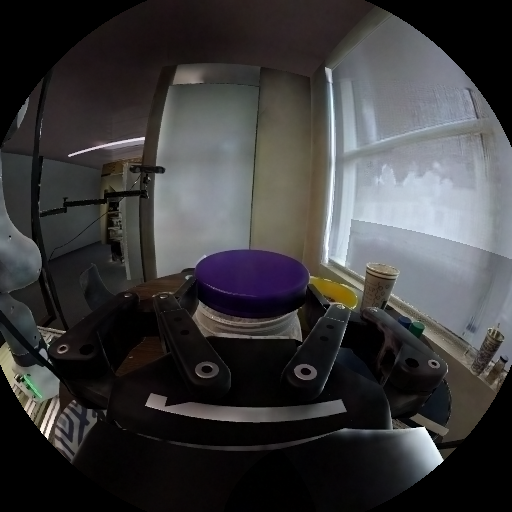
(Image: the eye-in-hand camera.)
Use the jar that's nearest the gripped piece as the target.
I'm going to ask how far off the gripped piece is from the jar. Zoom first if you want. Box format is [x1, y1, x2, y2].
[160, 190, 370, 400]
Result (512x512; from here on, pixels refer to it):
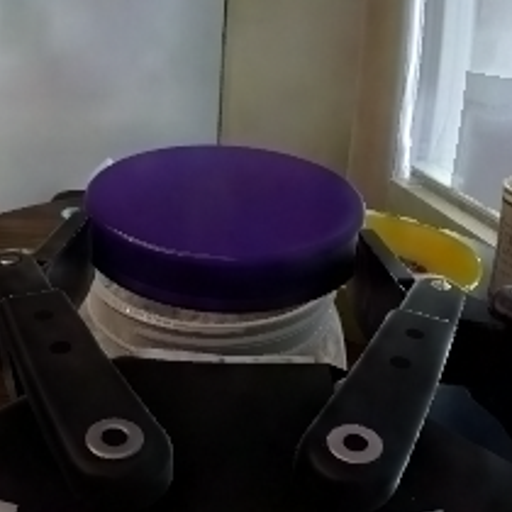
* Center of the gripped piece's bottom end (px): x=223, y=226
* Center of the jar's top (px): x=212, y=255
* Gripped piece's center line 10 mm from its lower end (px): x=225, y=199
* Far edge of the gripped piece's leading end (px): x=225, y=175
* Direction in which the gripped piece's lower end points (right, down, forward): [-0.06, 0.94, 0.33]
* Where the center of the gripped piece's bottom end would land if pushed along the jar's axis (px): x=221, y=259

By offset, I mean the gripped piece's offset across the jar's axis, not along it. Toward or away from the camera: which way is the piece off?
Toward the camera

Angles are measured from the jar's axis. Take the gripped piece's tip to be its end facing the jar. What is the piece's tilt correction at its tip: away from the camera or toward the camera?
The tip needs 6° toward the camera.

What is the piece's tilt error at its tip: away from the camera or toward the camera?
The tip is off by 6° away from the camera.
